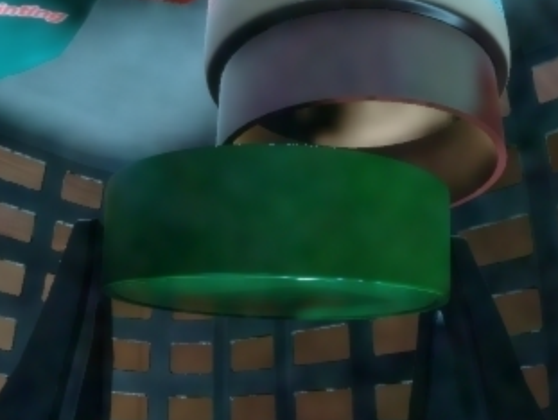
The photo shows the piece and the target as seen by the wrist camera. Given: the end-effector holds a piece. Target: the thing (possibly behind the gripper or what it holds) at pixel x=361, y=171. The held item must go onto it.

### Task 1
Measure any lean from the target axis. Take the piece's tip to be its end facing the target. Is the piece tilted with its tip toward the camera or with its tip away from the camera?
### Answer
It's tilted 7.3° with its tip toward the camera.

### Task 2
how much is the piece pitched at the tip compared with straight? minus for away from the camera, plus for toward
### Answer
+7.3°

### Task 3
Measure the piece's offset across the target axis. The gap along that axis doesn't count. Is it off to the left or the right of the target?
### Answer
left

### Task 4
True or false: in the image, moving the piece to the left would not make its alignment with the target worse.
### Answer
False

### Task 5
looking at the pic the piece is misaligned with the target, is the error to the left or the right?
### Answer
to the left
